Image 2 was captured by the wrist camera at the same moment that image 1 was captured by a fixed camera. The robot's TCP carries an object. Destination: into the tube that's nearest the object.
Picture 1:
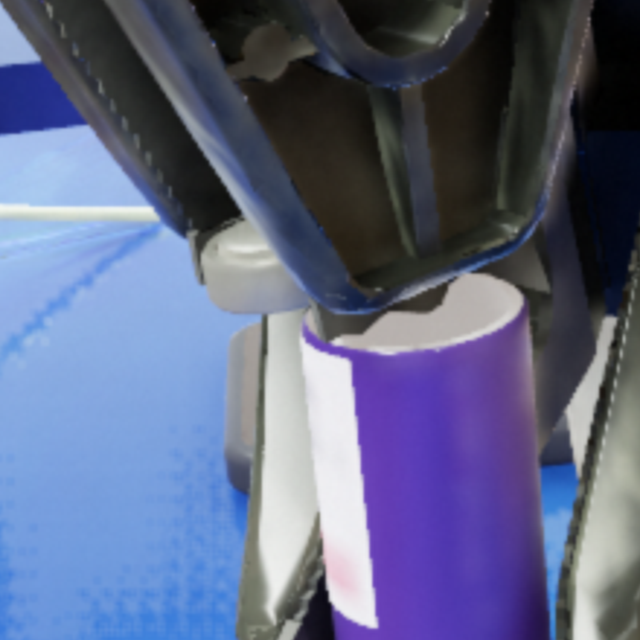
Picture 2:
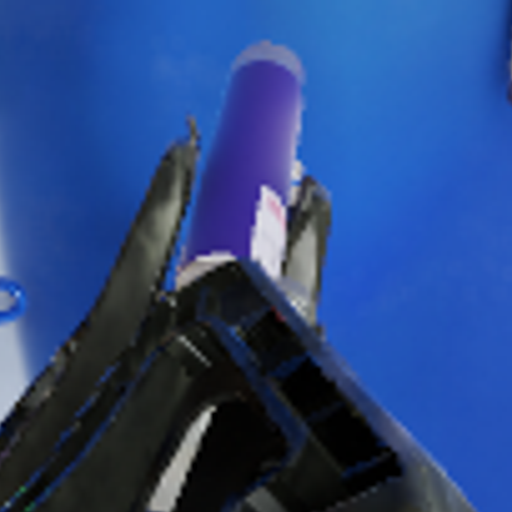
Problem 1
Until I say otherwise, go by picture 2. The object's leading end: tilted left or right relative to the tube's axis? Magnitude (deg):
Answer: left, 4.0°
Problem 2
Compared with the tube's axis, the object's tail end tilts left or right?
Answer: right
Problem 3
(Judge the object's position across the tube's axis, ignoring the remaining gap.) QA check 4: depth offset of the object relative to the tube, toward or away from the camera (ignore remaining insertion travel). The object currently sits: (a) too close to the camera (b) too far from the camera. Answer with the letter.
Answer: a
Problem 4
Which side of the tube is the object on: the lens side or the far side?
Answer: the lens side
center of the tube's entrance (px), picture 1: (414, 311)
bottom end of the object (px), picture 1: (286, 286)
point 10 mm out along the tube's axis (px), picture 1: (395, 140)
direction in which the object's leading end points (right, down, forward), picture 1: [0.21, 0.89, 0.41]
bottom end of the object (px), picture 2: (278, 303)
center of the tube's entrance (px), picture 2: (224, 293)
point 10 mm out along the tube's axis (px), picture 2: (215, 344)
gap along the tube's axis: 2.4 mm
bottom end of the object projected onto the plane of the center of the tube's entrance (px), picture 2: (279, 292)
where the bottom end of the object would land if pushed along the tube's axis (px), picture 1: (291, 325)
